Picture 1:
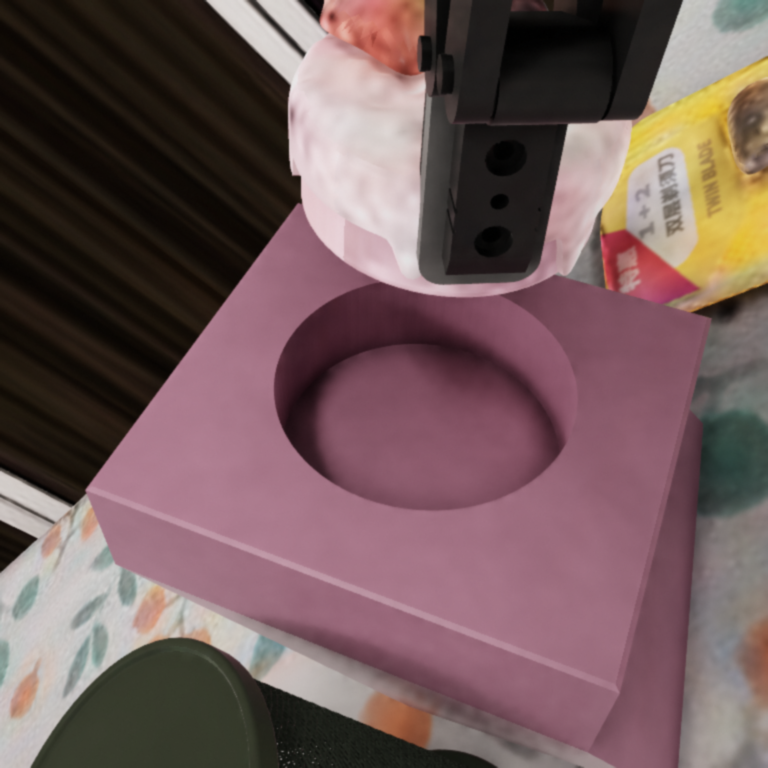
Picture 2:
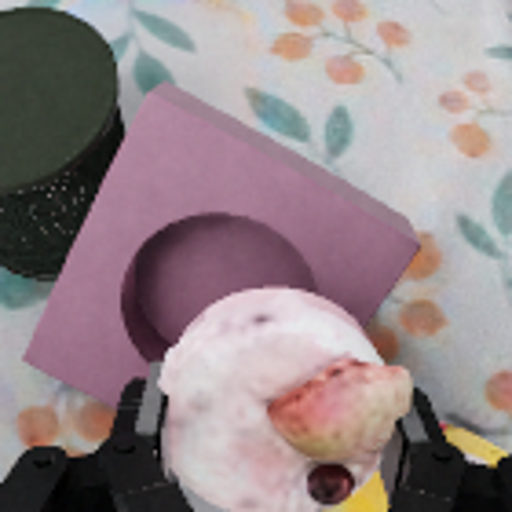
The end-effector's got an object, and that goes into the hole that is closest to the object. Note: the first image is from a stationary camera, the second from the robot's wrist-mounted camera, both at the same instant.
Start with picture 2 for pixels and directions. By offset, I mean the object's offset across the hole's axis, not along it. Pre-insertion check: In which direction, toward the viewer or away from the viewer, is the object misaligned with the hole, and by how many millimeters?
Away from the viewer, 4 mm

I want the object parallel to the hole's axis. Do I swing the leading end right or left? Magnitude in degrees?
Right, 0.9°

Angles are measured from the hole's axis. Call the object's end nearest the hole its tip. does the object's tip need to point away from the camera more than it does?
yes

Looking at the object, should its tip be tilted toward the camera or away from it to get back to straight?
away

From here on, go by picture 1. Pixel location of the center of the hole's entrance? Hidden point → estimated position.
(425,382)

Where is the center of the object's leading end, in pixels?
(447,201)

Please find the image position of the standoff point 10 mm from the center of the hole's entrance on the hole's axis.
(427,352)

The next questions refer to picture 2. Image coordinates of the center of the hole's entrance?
(219,309)

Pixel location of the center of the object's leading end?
(274,378)

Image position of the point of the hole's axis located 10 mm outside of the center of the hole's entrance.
(216,322)

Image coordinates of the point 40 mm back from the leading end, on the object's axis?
(273,463)

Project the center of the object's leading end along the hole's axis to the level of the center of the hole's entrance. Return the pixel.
(276,325)

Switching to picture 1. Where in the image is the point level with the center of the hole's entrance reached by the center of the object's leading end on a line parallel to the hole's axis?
(436,317)
